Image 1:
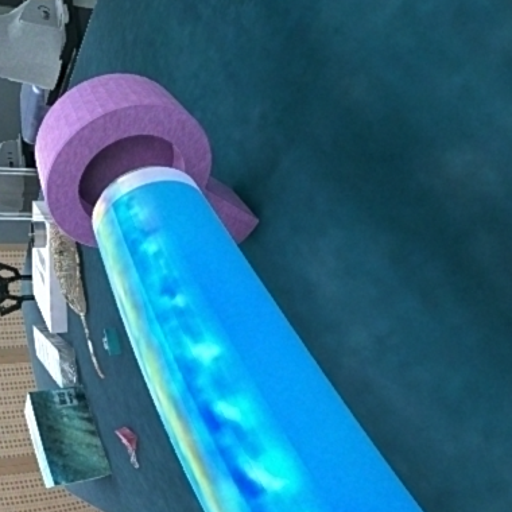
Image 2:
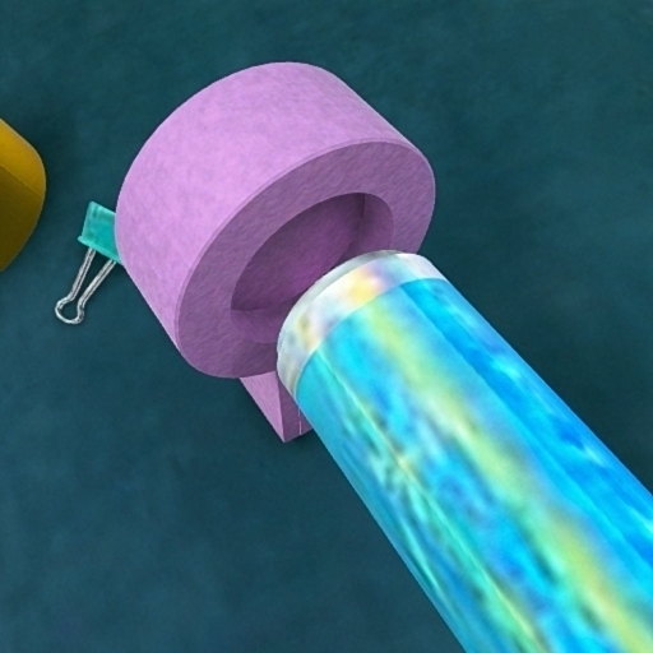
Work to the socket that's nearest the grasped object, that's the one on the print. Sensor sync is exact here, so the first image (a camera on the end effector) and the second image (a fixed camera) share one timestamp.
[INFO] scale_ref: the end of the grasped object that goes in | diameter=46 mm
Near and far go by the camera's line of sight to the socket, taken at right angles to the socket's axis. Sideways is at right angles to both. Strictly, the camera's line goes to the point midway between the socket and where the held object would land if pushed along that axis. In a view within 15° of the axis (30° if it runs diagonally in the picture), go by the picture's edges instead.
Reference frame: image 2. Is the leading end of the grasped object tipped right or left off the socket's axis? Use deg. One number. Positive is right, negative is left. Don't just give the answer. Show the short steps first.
Leading end at (347, 313)
50 mm back along its center line: (478, 474)
If it were straight, that would be at (484, 472)
The difference has a component of 5.4 px left
At about 4.74 px/mm, that's 5.4 / 4.74 = 1.1 mm
Its back end leans asin(1.1 / 50) = 1° that way, so its leading end points right
Final answer: 1
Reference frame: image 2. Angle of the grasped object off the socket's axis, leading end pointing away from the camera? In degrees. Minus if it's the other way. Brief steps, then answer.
If it were straight, the grasped object would be seen about 63° from end-on
It's seen about 60° from end-on
Its back end leans 63 - 60 = 3° towards the camera, so its leading end points away from the camera
Final answer: 3
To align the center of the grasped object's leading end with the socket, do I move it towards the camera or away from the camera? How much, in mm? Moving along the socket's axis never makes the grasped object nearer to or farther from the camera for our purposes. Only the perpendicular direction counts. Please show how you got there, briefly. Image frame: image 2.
Image 2: leading end at (347, 313), socket at (316, 273)
Image 1: leading end at (144, 205), socket at (133, 184)
Let g be the gap along the axis, d the offset away from image 2's camera, and s the offset to the right in image 2
s ≈ -0.4 mm
In image 2 it looks 12.6 mm out along the axis: 0.86 g + 0.52 d = 12.6
In image 1 it looks -0.6 mm across the axis (right is positive): 0.83 d + 0.56 s = -0.6
Solving: g = 14.9 mm, d = -0.5 mm
Final answer: Away, 0.5 mm
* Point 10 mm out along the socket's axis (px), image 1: (141, 197)
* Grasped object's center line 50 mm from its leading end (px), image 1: (189, 298)
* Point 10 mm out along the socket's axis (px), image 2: (338, 299)
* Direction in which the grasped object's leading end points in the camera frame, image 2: [-0.53, -0.68, 0.50]
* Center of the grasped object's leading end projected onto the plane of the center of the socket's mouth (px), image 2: (314, 273)
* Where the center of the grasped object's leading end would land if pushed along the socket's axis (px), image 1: (132, 185)
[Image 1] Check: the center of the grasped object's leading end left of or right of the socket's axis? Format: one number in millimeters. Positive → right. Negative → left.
-0.6
